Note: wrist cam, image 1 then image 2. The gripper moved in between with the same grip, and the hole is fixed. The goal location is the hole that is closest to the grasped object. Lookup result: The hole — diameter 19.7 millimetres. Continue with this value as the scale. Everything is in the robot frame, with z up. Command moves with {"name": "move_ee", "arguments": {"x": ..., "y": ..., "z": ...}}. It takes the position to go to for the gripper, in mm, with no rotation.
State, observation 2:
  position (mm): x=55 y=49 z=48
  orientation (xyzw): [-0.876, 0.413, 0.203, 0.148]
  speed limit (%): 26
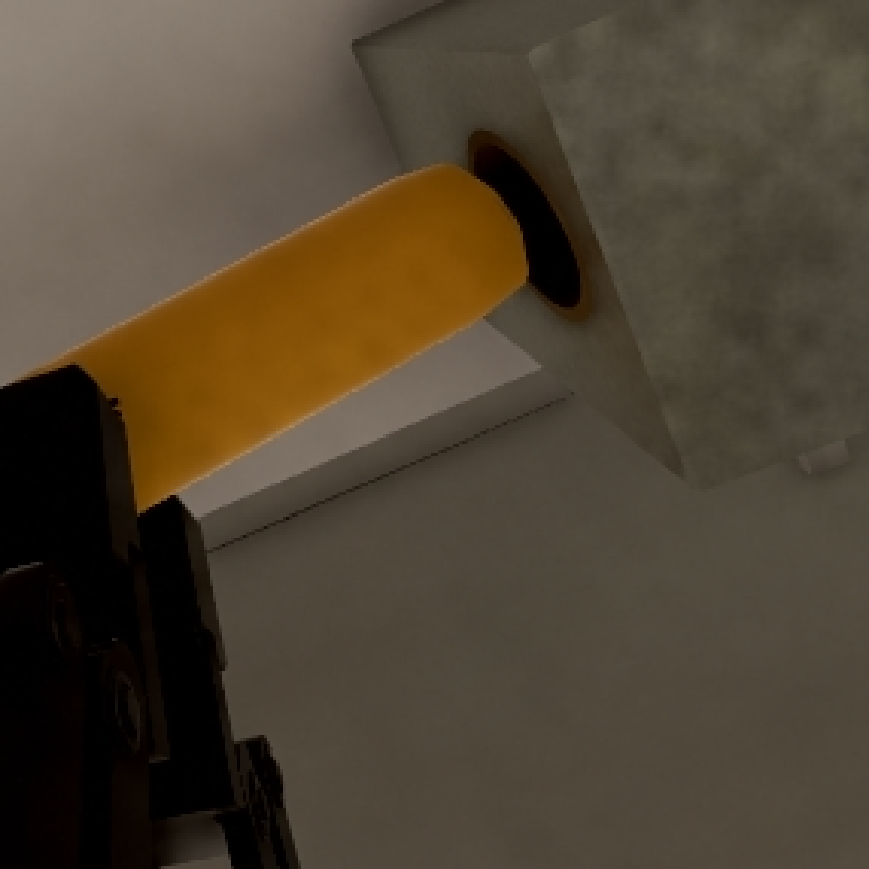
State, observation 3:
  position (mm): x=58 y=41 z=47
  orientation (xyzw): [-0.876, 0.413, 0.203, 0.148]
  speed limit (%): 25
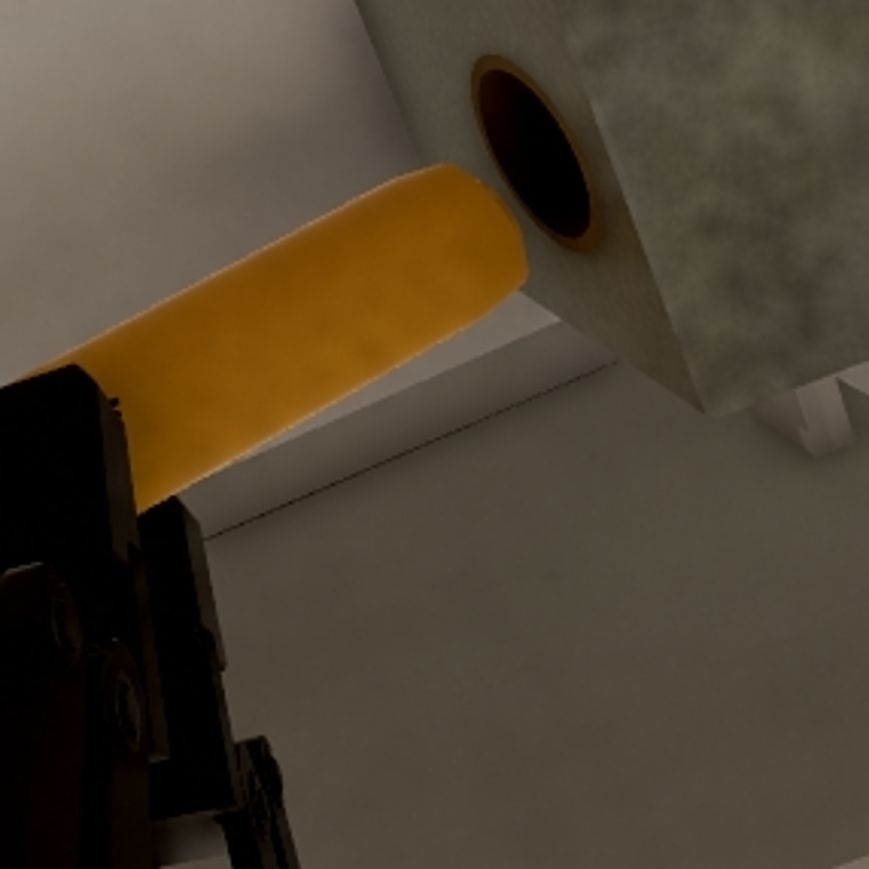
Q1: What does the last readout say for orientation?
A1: [-0.876, 0.413, 0.203, 0.148]
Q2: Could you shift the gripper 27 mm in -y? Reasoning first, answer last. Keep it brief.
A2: Now at x=58 y=41 z=47
Move by x=0 y=-27 z=0
x: 58 + 0 = 58
y: 41 - 27 = 14
z: 47 + 0 = 47
=> {"name": "move_ee", "arguments": {"x": 58, "y": 14, "z": 47}}
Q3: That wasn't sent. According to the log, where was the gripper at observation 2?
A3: x=55 y=49 z=48
